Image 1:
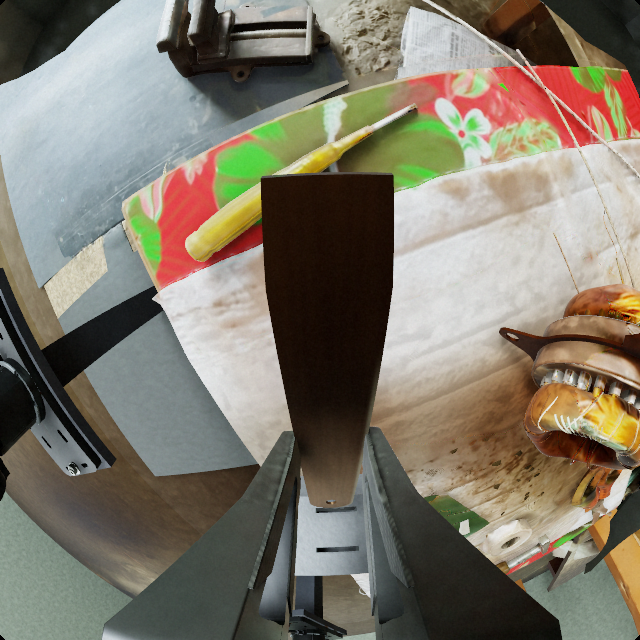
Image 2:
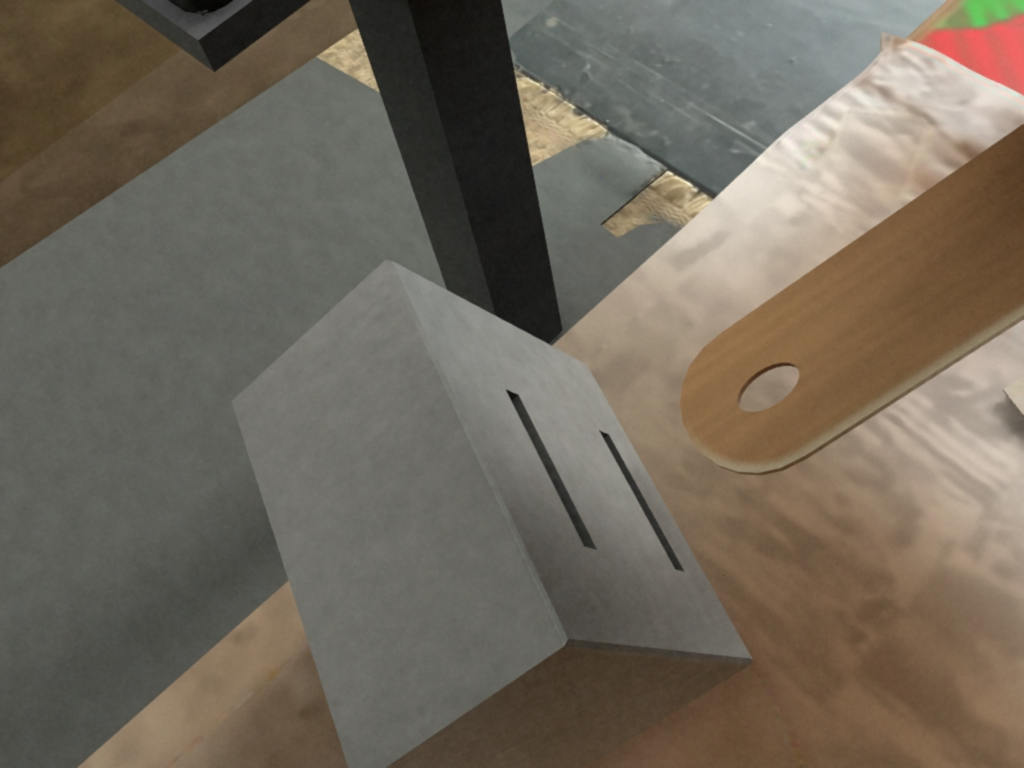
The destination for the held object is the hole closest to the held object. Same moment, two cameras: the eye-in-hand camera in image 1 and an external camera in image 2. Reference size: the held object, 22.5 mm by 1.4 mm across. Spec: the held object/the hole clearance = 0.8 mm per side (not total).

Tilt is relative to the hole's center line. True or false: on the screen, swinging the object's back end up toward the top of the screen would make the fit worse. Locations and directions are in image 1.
True

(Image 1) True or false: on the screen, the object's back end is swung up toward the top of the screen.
True

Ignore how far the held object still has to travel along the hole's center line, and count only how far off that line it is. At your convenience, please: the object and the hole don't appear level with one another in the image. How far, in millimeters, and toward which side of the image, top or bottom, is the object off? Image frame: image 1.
Toward the top, 0.7 mm

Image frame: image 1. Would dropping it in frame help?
Yes

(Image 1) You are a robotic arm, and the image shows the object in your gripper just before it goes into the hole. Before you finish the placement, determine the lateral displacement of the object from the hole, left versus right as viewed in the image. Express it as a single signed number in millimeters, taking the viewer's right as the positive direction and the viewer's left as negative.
-2.9 mm

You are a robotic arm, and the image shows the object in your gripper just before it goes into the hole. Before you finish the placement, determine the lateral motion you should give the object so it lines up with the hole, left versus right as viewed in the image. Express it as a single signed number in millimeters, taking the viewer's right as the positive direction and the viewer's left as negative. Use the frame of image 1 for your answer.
+2.9 mm

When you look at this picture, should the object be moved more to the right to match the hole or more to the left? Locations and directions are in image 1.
right
